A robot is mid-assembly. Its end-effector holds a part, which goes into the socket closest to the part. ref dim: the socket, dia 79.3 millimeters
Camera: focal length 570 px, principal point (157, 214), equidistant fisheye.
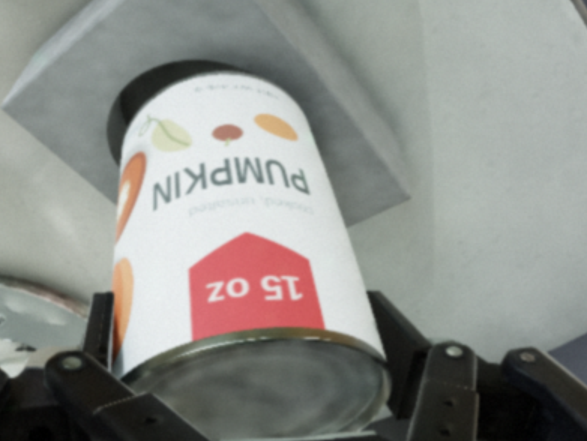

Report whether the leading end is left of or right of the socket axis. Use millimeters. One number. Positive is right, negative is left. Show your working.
Leading end at (216, 153), socket at (200, 143)
Gap along the axis ≈ 10.8 mm
Pushed straight in, it lands at (219, 136)
Its miss has a component of 17.4 px right
Scale that way ≈ 2.47 px/mm
Offset = 17.4 / 2.47 = 7.0 mm
=> 7.0

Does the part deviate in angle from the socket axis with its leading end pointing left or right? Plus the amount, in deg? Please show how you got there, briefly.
Leading end at (216, 153)
50 mm back along its center line: (230, 245)
If it were straight, that would be at (202, 250)
The difference has a component of 26.2 px right
At about 3.08 px/mm, that's 26.2 / 3.08 = 8.5 mm
Its back end leans asin(8.5 / 50) = 10° that way, so its leading end points left
=> left, 10 degrees

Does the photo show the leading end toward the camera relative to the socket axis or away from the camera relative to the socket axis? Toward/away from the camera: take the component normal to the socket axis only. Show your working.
Leading end at (216, 153), socket at (200, 143)
Gap along the axis ≈ 10.8 mm
Pushed straight in, it lands at (219, 136)
Its miss has a component of 9.7 px toward the camera
Scale that way ≈ 1.93 px/mm
Offset = 9.7 / 1.93 = 5.0 mm
=> toward

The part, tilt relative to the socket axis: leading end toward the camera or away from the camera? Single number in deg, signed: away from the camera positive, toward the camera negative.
4

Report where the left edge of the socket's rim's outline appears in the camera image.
(105, 128)

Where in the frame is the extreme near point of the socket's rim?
(212, 59)

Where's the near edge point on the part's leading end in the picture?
(230, 68)

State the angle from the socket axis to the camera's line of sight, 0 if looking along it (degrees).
39 degrees

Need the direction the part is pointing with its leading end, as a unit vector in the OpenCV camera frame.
[-0.01, -0.68, 0.74]
